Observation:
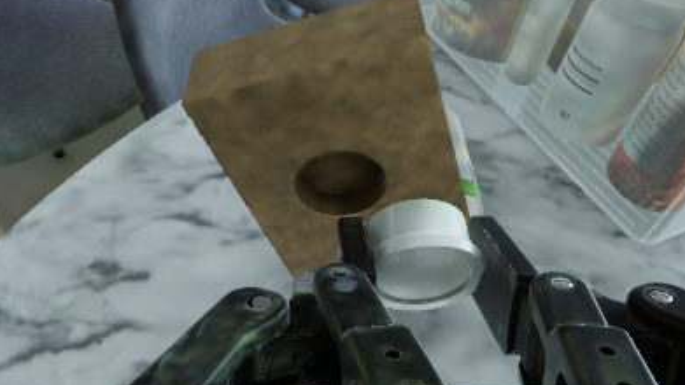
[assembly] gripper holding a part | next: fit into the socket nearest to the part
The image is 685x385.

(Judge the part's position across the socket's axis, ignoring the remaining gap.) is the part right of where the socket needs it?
yes

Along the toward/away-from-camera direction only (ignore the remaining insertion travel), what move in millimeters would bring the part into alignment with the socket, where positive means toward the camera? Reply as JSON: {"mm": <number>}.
{"mm": -7.7}

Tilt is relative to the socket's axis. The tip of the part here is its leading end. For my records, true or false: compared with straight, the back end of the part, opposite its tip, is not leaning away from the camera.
False
